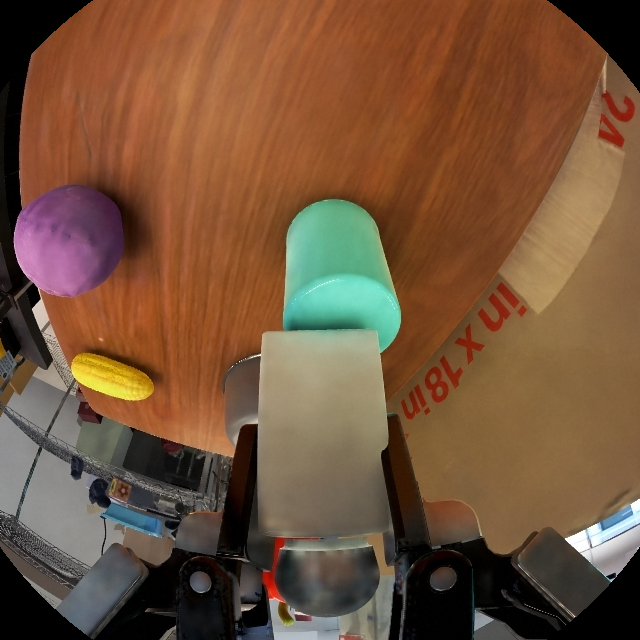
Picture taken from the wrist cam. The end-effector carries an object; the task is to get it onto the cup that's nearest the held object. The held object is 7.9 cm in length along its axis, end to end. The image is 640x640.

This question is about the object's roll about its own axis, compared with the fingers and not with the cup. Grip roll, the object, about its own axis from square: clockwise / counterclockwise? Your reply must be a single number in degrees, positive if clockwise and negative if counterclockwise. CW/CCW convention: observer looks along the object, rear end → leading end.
6

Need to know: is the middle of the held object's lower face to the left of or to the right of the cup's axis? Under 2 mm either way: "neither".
left

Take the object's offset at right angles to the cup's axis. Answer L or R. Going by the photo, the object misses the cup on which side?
L

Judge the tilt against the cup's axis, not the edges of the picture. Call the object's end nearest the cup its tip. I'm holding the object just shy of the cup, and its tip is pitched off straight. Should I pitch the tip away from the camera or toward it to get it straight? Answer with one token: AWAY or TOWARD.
AWAY

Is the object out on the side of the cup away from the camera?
Yes

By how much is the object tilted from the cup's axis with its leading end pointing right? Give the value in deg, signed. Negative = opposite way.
-1

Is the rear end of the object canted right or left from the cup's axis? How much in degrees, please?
1 degree right

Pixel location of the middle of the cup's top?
(343,329)

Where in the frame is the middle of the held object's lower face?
(320,363)

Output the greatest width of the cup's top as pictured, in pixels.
118

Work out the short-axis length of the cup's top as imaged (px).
89

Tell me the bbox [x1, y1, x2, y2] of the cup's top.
[283, 277, 401, 367]

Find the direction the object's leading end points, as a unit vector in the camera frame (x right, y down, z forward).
[-0.02, -0.69, 0.72]

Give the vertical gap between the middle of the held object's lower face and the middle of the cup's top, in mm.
2.4

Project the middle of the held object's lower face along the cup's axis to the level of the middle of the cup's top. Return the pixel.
(320,358)

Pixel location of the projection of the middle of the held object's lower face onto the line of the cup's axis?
(343,334)

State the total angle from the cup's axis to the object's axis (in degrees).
4
